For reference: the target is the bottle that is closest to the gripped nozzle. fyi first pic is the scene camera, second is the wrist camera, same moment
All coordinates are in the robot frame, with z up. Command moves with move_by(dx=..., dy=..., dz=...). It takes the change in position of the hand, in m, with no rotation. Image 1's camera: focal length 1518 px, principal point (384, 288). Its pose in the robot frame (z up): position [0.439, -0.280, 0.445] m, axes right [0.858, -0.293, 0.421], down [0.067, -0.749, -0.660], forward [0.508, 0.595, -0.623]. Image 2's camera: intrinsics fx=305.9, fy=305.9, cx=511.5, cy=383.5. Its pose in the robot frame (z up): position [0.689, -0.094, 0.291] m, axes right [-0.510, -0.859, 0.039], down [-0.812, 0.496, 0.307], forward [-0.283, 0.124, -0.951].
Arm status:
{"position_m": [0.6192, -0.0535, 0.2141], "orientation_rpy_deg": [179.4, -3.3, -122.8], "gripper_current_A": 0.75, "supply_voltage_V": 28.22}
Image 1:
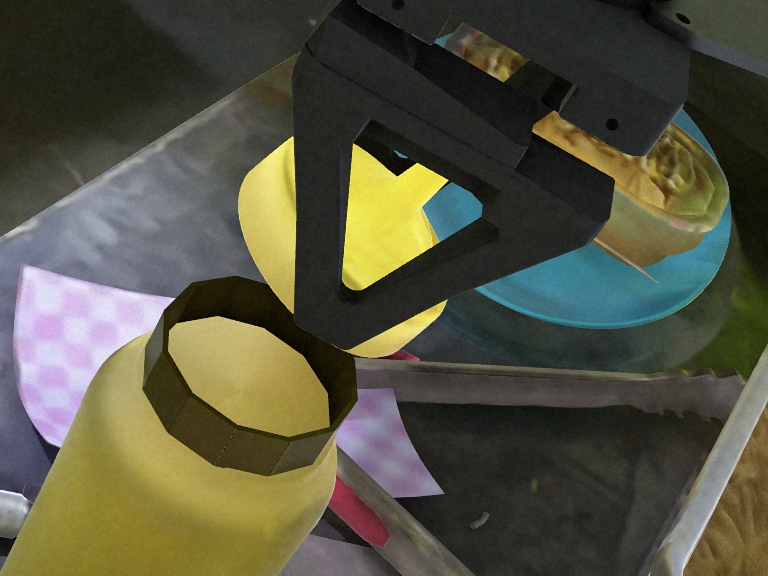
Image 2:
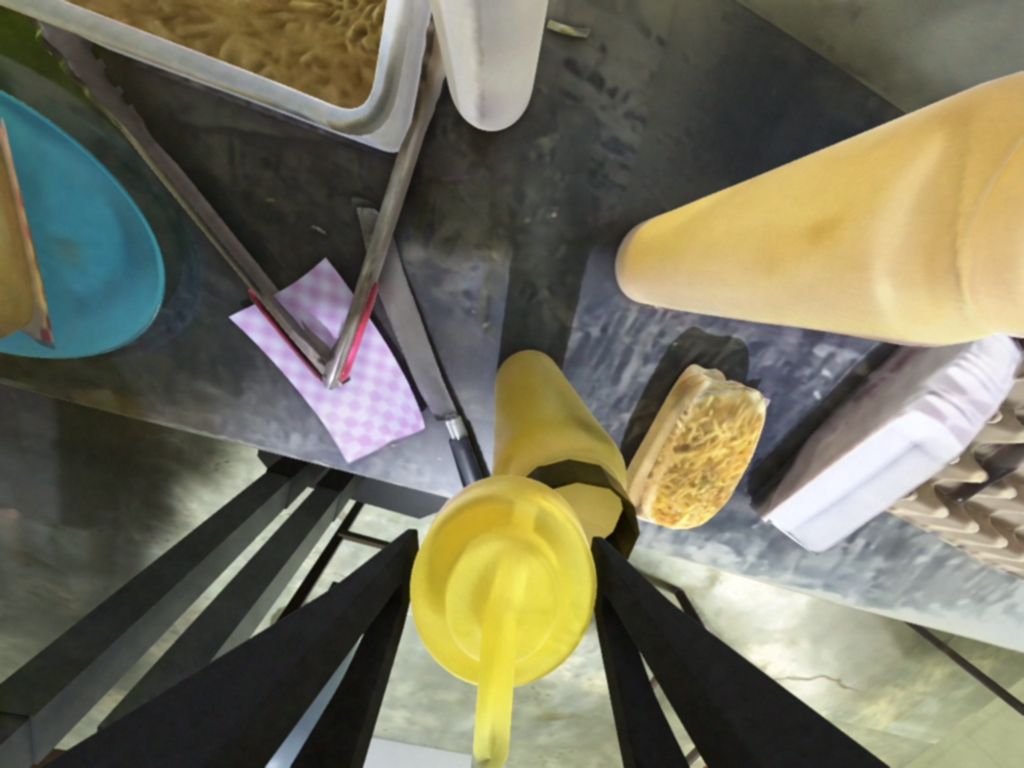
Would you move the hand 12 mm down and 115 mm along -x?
move_by(dx=-0.1150, dy=0.0000, dz=-0.0120)
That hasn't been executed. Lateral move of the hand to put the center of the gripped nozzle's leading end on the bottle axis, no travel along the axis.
move_by(dx=-0.0175, dy=-0.0205, dz=0.0000)
